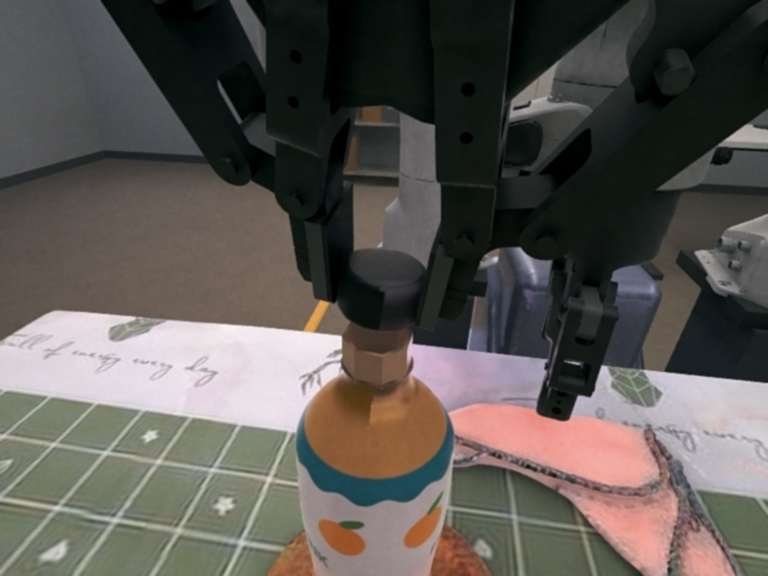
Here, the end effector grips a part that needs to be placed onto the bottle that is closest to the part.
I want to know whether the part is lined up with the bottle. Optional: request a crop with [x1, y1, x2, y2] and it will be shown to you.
[260, 230, 440, 410]
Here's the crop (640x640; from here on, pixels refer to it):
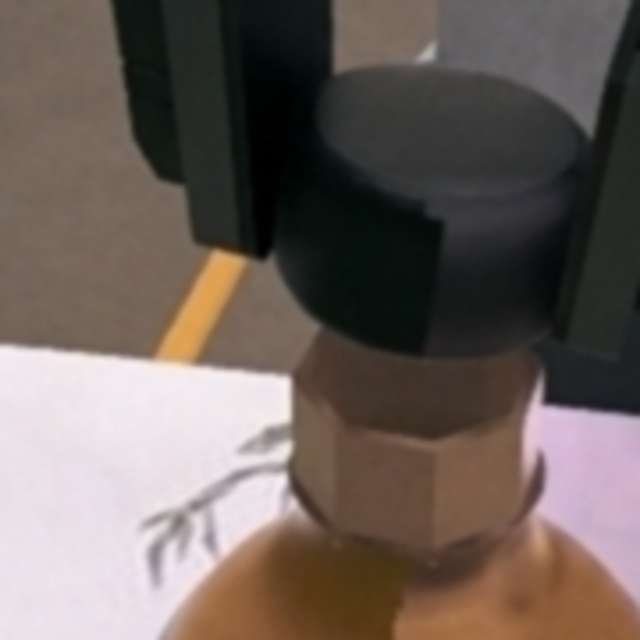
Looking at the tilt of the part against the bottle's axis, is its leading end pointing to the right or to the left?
left
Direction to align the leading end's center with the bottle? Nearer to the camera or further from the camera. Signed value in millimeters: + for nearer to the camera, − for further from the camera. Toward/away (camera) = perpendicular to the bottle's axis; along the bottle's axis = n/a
8.0
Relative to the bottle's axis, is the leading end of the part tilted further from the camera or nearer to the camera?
further
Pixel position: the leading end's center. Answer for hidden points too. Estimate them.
x=422, y=279
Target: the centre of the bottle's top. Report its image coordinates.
x=420, y=370
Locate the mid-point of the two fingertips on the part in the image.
x=436, y=192
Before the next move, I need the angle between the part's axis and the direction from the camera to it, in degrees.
56
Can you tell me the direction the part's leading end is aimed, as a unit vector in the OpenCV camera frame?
[-0.14, 0.84, 0.52]
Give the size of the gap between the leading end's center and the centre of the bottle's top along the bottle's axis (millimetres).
5.4
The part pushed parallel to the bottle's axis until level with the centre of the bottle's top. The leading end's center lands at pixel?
x=420, y=324
